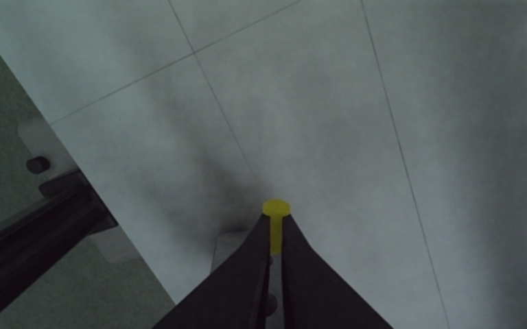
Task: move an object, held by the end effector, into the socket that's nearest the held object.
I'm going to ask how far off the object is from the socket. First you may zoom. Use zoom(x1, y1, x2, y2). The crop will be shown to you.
zoom(200, 169, 360, 329)
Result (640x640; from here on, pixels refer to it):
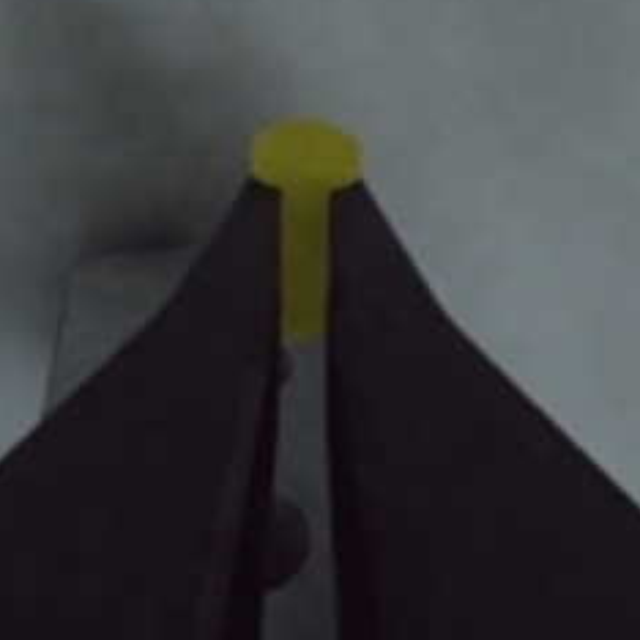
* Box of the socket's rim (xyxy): [191, 490, 311, 594]
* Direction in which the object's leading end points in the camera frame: [-0.04, 0.92, 0.39]

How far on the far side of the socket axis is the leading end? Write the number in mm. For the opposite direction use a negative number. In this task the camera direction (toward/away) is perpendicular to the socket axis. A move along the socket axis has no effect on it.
1.0

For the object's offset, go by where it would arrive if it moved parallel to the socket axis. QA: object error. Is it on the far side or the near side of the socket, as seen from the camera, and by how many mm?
Far side, 1.0 mm
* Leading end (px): [295, 330]
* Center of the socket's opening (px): [251, 539]
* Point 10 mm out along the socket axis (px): [244, 475]
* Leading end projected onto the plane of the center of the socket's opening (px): [310, 526]
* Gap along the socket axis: 29.2 mm

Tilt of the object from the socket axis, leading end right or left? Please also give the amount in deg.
6° left

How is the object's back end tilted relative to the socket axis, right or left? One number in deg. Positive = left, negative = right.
-6
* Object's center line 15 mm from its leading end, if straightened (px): [286, 216]
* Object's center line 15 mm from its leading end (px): [302, 219]
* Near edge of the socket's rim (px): [254, 593]
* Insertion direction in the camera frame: [0.08, 0.93, 0.35]
